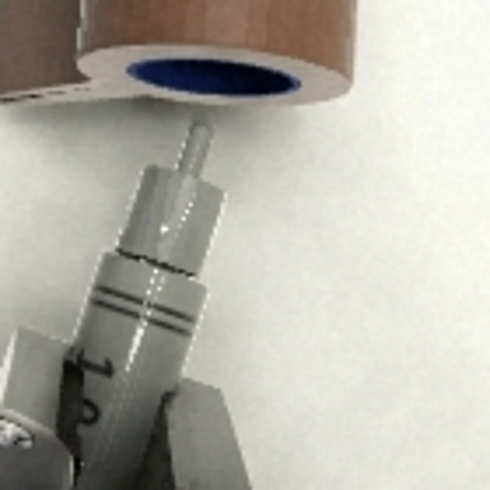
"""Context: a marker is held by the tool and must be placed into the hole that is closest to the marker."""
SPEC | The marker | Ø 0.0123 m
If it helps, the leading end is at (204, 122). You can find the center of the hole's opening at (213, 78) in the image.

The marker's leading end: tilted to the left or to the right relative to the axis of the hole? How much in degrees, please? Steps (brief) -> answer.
Leading end at (204, 122)
30 mm back along its center line: (114, 394)
If it were straight, that would be at (180, 408)
The difference has a component of 66.8 px to the left
At about 9.65 px/mm, that's 66.8 / 9.65 = 6.9 mm
Its back end leans asin(6.9 / 30) = 13° that way, so its leading end points to the right
Final answer: 13° right
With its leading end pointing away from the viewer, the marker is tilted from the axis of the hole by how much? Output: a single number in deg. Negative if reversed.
0
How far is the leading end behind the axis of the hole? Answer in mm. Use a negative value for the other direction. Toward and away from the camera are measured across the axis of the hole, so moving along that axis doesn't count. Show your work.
Leading end at (204, 122), hole at (213, 78)
Gap along the axis ≈ 5.6 mm
Pushed straight in, it lands at (208, 73)
Its miss has a component of 4.6 px toward the viewer
Scale that way ≈ 1.86 px/mm
Offset = 4.6 / 1.86 = 2.5 mm
Final answer: -2.5
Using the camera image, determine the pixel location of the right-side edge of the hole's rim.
(293, 85)
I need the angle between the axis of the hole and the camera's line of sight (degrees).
78
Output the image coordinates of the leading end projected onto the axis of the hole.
(209, 127)
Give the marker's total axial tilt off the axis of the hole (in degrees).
13
